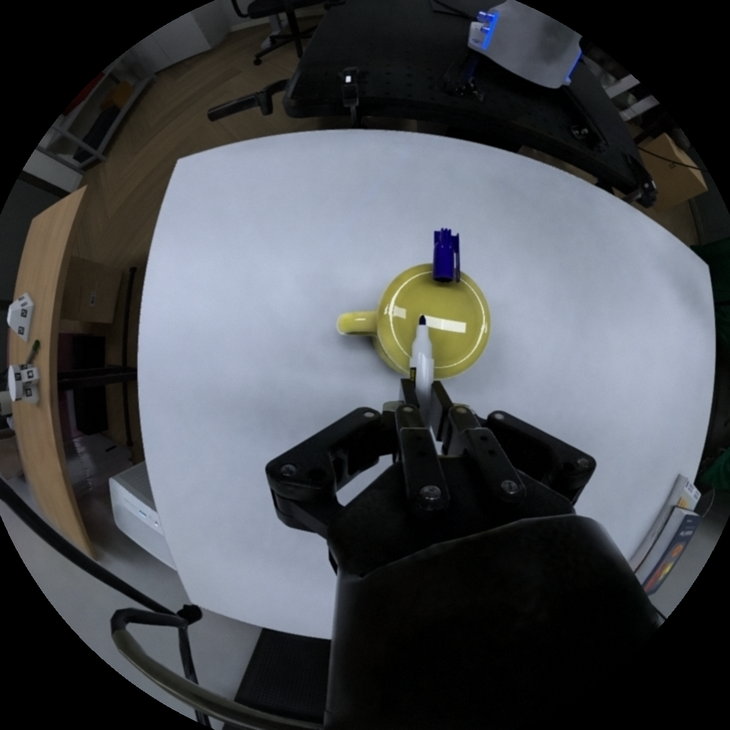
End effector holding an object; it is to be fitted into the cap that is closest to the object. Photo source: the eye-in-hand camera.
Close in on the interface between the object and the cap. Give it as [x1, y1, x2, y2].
[330, 230, 480, 380]
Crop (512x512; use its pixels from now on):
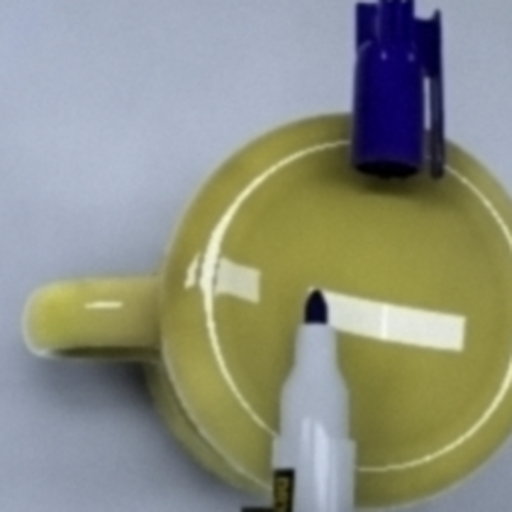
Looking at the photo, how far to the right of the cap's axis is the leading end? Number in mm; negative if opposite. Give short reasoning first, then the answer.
Leading end at (316, 288), cap at (387, 169)
Gap along the axis ≈ 28.5 mm
Pushed straight in, it lands at (324, 143)
Its miss has a component of 63.7 px to the left
Scale that way ≈ 5.01 px/mm
Offset = 63.7 / 5.01 = 12.7 mm
So: -12.7
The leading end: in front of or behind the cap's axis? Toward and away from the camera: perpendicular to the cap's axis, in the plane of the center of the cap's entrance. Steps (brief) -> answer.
Leading end at (316, 288), cap at (387, 169)
Gap along the axis ≈ 28.5 mm
Pushed straight in, it lands at (324, 143)
Its miss has a component of 21.7 px toward the viewer
Scale that way ≈ 1.42 px/mm
Offset = 21.7 / 1.42 = 15.3 mm
So: in front
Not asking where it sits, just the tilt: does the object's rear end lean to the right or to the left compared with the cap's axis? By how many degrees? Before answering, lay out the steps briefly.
Leading end at (316, 288)
30 mm back along its center line: (314, 448)
If it were straight, that would be at (304, 448)
The difference has a component of 9.9 px to the right
At about 5.39 px/mm, that's 9.9 / 5.39 = 1.8 mm
Its rear end leans asin(1.8 / 30) = 3° that way, so its leading end points to the left
So: right, 3°
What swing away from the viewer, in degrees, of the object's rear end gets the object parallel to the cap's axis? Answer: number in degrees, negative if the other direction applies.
6
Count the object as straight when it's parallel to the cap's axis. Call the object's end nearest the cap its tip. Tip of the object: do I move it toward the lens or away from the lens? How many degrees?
Toward the lens, 6°
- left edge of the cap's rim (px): (355, 166)
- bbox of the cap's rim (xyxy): [355, 159, 418, 177]
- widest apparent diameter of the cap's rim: 63 px
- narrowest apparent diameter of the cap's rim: 17 px
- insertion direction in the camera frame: [0.08, -1.00, -0.05]
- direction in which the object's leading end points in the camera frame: [0.04, -1.00, 0.06]
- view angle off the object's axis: 75°
